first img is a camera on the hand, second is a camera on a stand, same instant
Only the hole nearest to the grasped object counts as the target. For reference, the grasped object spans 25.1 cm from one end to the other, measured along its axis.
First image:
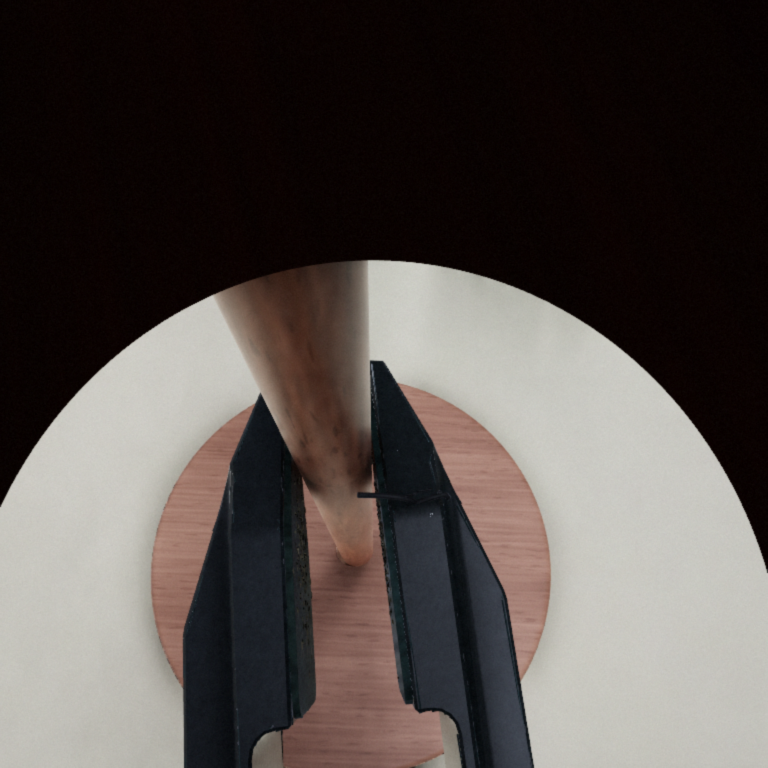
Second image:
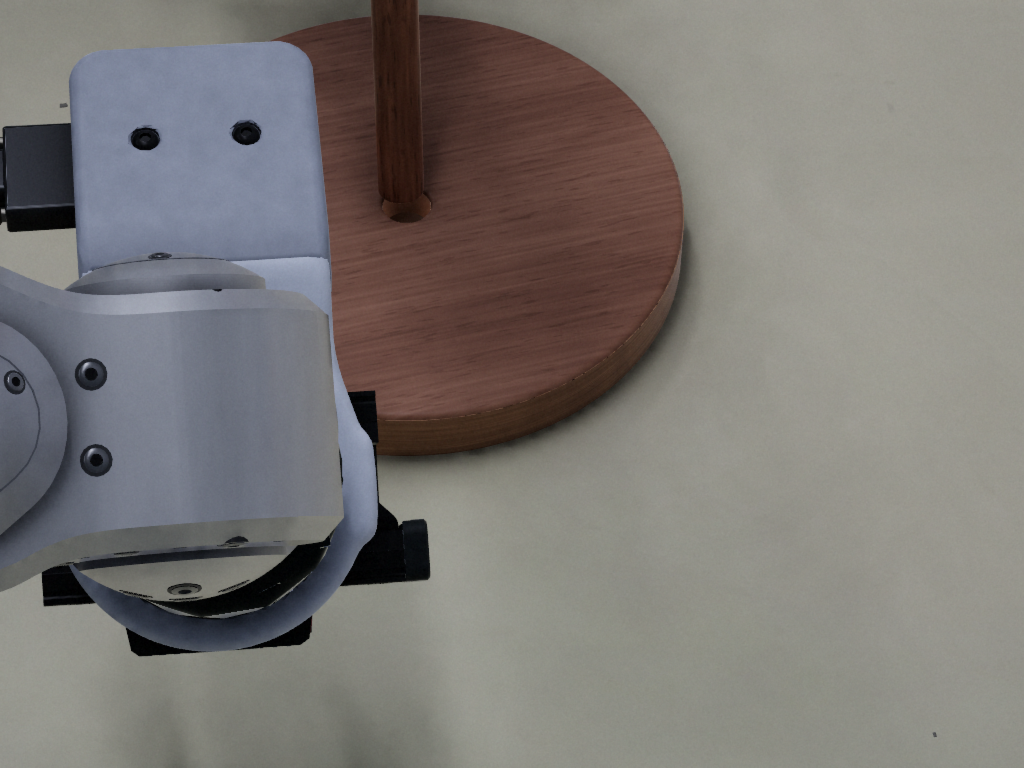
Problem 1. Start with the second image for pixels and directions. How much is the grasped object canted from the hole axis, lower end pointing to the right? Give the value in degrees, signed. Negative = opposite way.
1

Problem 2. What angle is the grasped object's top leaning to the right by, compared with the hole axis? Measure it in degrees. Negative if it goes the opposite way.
-1

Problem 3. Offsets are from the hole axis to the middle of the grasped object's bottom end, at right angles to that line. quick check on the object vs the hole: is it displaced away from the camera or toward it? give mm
away from the camera, 0.9 mm

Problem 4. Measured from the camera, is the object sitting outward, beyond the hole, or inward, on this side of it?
Outward

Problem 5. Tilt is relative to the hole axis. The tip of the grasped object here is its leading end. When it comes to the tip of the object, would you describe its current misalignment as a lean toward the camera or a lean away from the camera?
Toward

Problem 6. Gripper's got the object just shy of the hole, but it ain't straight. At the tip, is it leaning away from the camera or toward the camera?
Toward
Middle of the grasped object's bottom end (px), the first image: x=356, y=549
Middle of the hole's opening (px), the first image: x=353, y=548
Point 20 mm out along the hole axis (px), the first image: x=353, y=532
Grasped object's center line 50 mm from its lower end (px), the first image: x=352, y=531
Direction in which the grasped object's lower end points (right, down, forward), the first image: [-0.01, 0.33, 0.94]
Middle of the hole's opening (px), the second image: x=406, y=203
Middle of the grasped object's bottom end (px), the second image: x=401, y=191
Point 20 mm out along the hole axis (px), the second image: x=406, y=150
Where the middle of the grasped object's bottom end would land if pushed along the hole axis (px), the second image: x=401, y=201
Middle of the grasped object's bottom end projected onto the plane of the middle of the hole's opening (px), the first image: x=356, y=552
